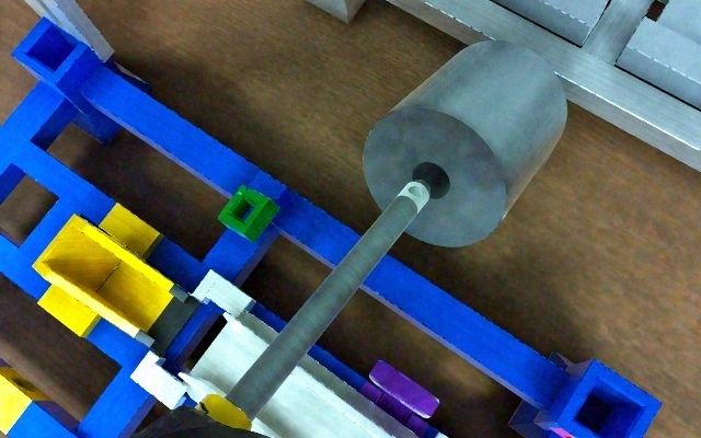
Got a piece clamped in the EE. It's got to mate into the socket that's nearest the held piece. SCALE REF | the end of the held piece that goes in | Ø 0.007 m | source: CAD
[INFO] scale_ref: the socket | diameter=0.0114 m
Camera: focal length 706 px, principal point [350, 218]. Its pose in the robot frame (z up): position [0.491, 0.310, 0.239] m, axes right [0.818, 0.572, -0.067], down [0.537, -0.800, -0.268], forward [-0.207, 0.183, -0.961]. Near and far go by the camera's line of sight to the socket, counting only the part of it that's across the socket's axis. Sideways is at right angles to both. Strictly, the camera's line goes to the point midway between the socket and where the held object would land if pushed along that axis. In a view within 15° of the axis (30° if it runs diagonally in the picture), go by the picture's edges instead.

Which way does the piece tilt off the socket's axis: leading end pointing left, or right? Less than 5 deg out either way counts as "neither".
neither
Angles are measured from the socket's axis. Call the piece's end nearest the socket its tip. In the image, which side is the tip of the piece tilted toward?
Left
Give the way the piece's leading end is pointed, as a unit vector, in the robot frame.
[-0.03, 0.84, -0.55]
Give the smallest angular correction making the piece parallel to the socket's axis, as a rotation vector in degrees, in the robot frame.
[-2, -1, -1]
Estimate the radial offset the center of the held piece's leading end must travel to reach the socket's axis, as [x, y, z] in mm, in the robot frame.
[0.6, -0.1, -0.1]
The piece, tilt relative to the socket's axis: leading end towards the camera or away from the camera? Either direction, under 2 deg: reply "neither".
neither
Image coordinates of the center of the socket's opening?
[430, 180]
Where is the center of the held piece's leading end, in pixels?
[422, 186]
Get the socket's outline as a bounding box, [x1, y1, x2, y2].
[412, 162, 450, 198]
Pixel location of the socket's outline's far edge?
[420, 192]
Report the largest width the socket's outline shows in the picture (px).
42
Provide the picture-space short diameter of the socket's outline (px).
32
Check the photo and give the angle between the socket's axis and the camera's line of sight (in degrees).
39.1
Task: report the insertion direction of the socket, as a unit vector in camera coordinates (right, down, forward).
[0.51, -0.51, 0.70]
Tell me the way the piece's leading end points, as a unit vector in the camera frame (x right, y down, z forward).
[0.49, -0.54, 0.68]
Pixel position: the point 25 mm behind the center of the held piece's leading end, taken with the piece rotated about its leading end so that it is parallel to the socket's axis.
[377, 234]
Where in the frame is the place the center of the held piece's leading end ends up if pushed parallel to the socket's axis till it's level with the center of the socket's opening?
[429, 179]
